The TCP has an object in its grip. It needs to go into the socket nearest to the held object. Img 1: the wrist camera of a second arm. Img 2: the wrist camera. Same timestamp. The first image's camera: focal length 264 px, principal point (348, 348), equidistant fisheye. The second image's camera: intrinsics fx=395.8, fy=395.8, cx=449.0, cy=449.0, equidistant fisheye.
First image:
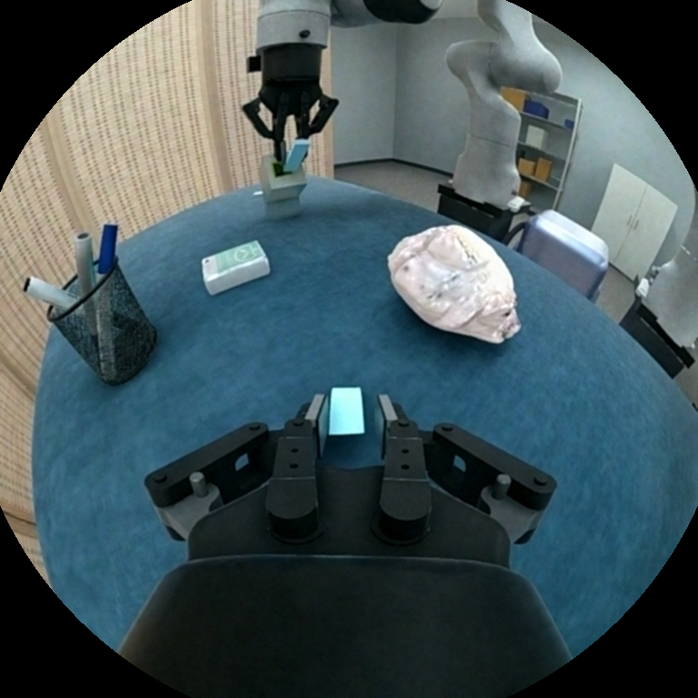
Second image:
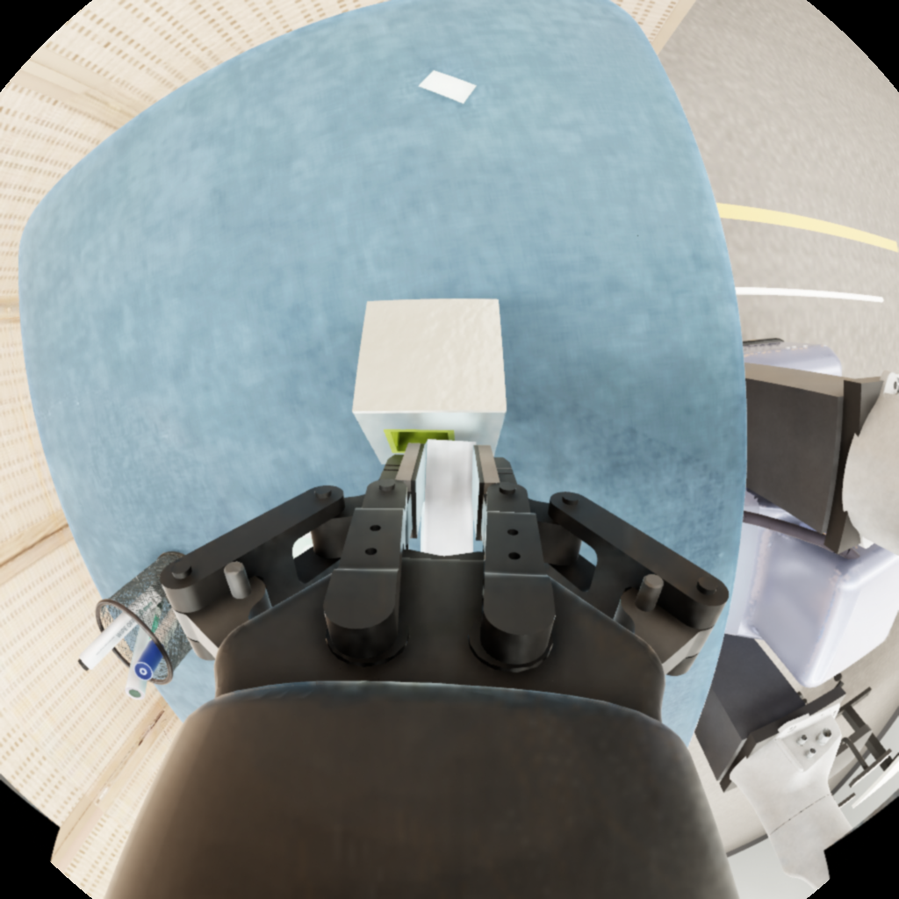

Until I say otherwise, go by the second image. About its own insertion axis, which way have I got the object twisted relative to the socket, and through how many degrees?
Clockwise, through 9 degrees.

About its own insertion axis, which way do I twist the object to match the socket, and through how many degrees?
Counterclockwise, through 9 degrees.

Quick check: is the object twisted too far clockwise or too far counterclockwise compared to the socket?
clockwise

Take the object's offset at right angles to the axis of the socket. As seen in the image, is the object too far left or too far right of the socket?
Too far right

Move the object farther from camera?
Yes

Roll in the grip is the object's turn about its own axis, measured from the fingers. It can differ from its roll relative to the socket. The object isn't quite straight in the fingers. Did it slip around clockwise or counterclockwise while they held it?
It slipped around clockwise, 9 degrees.
